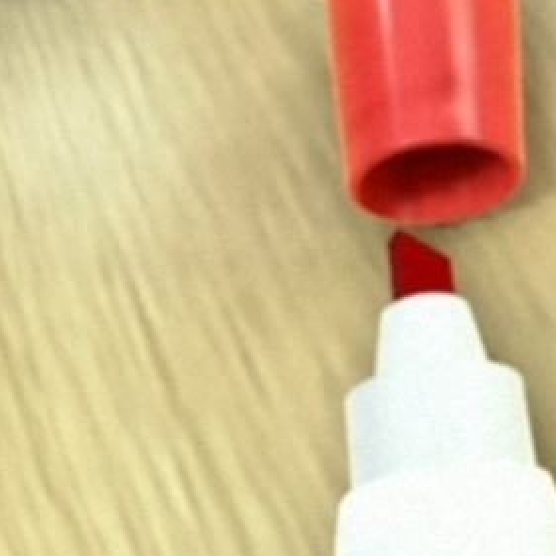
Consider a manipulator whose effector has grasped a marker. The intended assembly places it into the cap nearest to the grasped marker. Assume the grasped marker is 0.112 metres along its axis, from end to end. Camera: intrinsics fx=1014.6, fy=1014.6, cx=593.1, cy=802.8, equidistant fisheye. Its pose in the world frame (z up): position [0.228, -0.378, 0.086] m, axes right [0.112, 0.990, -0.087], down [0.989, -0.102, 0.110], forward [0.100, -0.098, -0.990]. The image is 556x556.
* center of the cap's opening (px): (435, 184)
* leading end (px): (406, 235)
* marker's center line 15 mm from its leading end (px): (426, 417)
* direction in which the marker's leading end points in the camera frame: [-0.13, -0.99, -0.10]
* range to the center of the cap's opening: 9.1 cm
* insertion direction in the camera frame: [-0.11, -0.99, -0.10]
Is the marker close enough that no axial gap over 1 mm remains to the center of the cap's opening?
no
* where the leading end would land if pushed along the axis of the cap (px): (400, 142)
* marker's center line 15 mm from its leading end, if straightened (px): (421, 418)
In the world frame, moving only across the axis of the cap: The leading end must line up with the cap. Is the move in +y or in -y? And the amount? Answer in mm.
1.0 mm +y
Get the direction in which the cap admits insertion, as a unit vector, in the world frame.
[-1.00, 0.00, 0.00]
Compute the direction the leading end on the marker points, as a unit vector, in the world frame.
[-1.00, -0.02, 0.01]
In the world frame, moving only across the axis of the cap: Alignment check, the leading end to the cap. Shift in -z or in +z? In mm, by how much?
7.9 mm -z
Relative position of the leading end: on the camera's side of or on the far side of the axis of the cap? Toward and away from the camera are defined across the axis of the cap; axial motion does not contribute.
camera's side
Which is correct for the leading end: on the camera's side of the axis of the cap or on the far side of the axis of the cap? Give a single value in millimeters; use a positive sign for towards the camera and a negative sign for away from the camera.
7.6
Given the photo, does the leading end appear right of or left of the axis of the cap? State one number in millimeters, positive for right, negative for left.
-2.6
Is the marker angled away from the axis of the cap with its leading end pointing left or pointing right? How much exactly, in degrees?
1° left
